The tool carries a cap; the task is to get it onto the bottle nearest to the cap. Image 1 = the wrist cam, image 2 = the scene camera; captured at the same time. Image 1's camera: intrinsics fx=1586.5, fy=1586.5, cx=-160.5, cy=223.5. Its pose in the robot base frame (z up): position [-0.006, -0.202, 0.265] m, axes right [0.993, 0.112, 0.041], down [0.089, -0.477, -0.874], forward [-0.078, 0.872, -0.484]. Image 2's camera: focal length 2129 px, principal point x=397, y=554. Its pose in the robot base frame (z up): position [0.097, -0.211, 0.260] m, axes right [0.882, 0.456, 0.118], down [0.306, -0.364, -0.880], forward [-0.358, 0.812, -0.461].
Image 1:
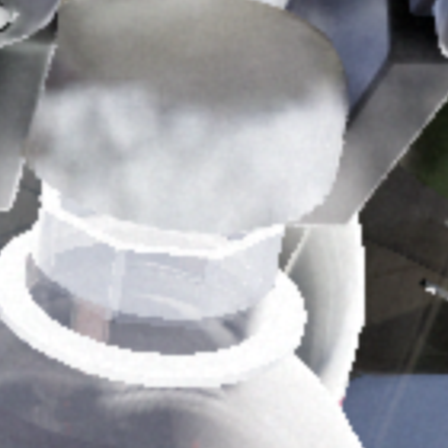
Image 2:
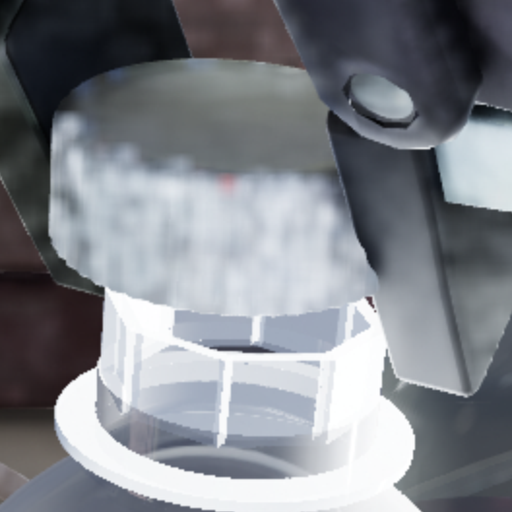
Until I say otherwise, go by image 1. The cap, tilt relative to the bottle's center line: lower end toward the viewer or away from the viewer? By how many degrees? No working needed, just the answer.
away, 3.3°

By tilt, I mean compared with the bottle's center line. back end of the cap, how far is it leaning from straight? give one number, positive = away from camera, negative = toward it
-3.3°
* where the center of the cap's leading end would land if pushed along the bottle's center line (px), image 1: x=162, y=215
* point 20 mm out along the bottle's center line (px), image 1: x=190, y=7
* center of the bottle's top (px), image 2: x=246, y=307
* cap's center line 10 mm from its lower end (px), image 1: x=189, y=56

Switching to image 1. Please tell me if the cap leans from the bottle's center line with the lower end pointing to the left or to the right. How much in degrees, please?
left, 0.8°
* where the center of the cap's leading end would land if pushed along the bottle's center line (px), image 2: x=223, y=319
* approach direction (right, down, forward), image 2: [-0.12, 0.88, 0.46]
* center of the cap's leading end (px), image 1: x=172, y=151
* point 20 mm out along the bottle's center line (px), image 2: x=267, y=81

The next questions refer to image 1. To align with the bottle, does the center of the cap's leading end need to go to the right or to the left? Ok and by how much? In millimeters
left, 0.4 mm
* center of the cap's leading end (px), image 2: x=230, y=242
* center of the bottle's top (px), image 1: x=160, y=197

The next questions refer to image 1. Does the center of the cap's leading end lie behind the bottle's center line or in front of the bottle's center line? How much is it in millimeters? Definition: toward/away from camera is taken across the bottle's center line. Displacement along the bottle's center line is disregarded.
in front, 3.7 mm

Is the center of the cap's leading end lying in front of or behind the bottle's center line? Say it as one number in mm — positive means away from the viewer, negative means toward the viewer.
-3.7
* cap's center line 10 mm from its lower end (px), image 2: x=236, y=128

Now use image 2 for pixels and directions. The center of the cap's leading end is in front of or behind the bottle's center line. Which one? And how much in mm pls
in front, 3.3 mm

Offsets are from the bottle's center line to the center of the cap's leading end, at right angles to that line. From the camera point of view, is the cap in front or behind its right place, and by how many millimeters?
In front, 3.3 mm
